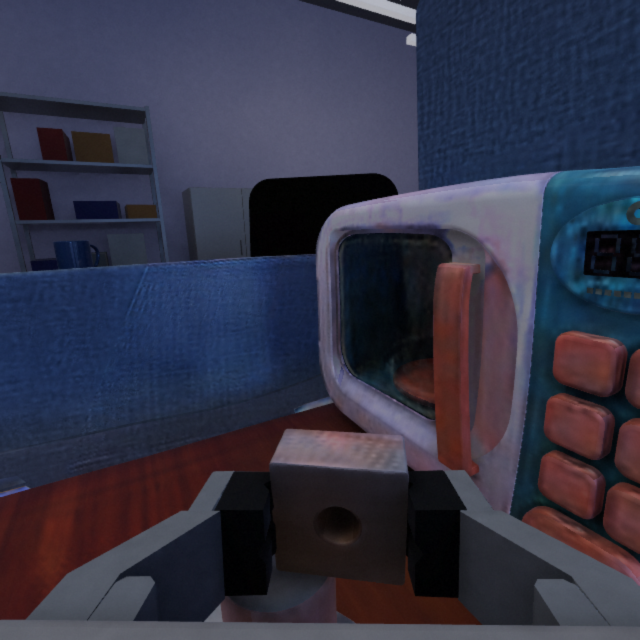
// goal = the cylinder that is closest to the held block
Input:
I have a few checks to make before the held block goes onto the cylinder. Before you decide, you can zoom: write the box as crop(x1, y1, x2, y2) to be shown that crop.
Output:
crop(190, 250, 580, 640)
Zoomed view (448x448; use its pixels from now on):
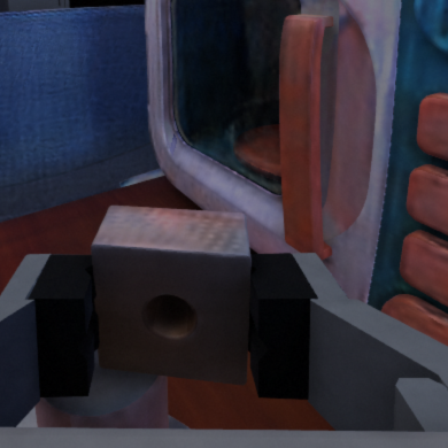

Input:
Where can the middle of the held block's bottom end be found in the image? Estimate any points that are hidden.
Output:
[174, 347]

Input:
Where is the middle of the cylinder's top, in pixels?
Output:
[99, 348]

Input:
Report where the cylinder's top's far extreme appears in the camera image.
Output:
[102, 297]

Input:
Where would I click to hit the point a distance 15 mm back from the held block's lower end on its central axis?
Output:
[173, 287]

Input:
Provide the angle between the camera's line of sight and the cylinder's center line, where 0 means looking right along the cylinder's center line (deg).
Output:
44 deg

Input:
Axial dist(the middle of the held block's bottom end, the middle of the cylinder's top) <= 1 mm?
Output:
yes

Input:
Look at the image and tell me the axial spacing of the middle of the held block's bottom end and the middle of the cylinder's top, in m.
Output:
0.0007 m

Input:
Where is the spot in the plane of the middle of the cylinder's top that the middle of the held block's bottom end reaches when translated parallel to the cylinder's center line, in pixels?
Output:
[174, 349]

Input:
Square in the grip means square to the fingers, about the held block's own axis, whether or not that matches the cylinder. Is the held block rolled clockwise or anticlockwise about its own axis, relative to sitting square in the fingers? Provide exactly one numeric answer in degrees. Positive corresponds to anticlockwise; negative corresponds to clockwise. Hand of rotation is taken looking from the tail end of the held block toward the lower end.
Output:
-7

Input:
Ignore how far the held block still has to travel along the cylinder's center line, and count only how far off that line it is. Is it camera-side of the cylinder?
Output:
Yes.

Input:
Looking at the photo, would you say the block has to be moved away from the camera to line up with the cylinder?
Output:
Yes

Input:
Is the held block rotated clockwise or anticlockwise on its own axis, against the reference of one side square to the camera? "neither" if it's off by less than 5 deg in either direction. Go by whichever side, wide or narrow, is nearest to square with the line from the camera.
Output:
clockwise

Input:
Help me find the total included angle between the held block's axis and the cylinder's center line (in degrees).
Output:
1 deg
